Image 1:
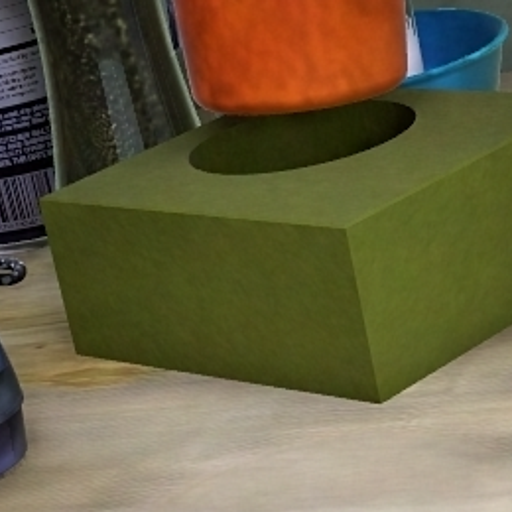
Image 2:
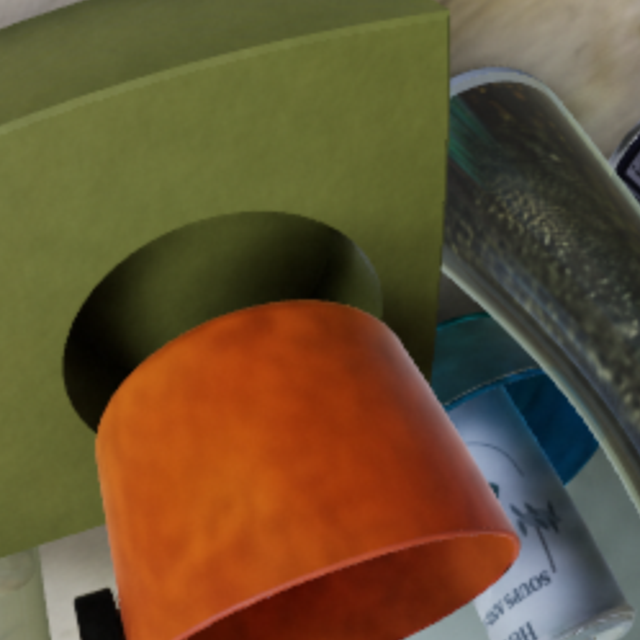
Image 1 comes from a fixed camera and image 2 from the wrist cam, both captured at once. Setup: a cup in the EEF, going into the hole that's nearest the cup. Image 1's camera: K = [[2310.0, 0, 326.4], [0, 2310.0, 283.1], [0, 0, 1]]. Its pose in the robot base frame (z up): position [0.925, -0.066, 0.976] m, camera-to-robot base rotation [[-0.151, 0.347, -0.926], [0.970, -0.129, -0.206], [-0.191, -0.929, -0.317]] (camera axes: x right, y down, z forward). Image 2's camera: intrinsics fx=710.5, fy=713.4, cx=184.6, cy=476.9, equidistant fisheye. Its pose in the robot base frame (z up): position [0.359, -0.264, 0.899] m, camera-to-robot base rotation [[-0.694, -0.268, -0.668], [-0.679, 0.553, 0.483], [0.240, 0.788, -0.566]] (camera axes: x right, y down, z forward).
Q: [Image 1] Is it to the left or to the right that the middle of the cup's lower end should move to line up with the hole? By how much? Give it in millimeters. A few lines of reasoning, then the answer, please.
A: Leading end at (301, 96), hole at (301, 136)
Gap along the axis ≈ 11.5 mm
Pushed straight in, it lands at (309, 132)
Its miss has a component of 7.9 px to the right
Scale that way ≈ 3.28 px/mm
Offset = 7.9 / 3.28 = 2.4 mm
=> 2.4 mm left
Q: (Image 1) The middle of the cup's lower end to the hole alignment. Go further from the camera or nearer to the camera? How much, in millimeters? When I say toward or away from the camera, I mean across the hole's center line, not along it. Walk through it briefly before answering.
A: Image 1: leading end at (301, 96), hole at (301, 136)
Image 2: leading end at (248, 401), hole at (229, 352)
Let g be the gap along the axis, d the offset away from image 1's camera, and s the offset to the right in image 1
s ≈ 2.4 mm
In image 1 it looks 11.7 mm out along the axis: 0.97 g + 0.25 d = 11.7
In image 2 it looks -0.2 mm across the axis (right is positive): 0.64 d - 0.77 s = -0.2
Solving: g = 11.4 mm, d = 2.6 mm
=> 2.6 mm nearer
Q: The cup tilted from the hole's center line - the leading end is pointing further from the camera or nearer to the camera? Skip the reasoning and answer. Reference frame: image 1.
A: Nearer
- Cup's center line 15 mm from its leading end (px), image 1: (295, 47)
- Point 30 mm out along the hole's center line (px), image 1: (282, 41)
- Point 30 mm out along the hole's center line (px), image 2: (274, 462)
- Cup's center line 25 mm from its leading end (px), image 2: (289, 506)
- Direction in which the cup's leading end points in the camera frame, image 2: [-0.27, -0.84, 0.47]
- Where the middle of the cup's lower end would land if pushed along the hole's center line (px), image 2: (232, 363)
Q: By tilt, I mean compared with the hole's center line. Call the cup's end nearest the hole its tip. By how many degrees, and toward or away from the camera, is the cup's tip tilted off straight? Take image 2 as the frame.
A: 6 degrees, toward the camera.
